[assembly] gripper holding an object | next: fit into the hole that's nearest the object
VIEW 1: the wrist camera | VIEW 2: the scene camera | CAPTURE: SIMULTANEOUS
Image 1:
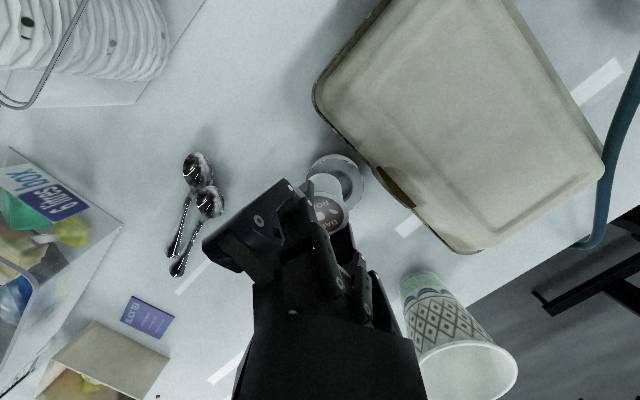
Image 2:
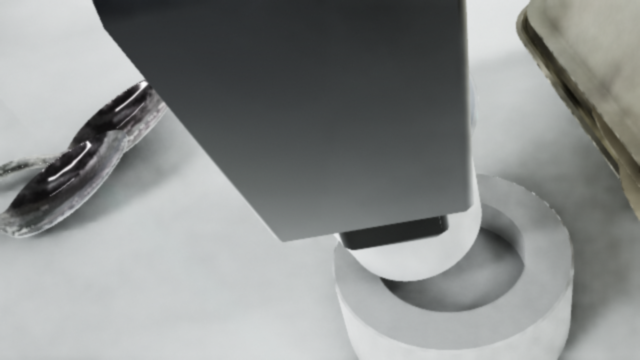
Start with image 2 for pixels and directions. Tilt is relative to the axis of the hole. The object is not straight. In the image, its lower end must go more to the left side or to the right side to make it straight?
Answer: left

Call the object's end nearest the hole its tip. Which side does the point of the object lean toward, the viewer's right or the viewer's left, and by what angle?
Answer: The viewer's right, 9.7°

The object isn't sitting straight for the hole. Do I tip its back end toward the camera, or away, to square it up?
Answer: Away

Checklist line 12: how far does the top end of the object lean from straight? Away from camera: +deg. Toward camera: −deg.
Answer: -10.7°

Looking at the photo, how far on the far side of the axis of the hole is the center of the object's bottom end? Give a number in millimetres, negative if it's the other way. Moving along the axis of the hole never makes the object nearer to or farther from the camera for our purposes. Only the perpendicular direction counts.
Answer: 7.3

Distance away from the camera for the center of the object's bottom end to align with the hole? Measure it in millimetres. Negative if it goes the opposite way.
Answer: -7.3

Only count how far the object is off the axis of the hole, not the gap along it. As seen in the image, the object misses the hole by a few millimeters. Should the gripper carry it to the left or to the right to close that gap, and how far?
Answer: To the right, 8.4 mm

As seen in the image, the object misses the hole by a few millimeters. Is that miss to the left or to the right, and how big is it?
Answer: To the left, 8.4 mm

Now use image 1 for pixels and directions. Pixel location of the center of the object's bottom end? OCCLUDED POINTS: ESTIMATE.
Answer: (323, 188)

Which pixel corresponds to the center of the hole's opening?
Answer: (334, 187)

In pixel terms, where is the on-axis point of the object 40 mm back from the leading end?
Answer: (320, 212)

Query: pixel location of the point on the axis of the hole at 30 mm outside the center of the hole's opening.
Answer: (334, 197)

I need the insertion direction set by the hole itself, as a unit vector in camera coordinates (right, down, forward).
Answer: [0.06, -0.36, 0.93]

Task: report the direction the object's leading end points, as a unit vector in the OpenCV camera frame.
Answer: [0.09, -0.58, 0.81]

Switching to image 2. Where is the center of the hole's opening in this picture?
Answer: (448, 251)

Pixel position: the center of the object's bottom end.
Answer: (412, 220)

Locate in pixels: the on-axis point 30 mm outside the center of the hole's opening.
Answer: (439, 167)

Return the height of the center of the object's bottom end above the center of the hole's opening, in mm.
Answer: 5.8 mm

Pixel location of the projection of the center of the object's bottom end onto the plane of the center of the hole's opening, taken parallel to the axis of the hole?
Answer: (414, 234)

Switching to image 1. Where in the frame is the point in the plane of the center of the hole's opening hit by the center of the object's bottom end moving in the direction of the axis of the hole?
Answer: (323, 186)
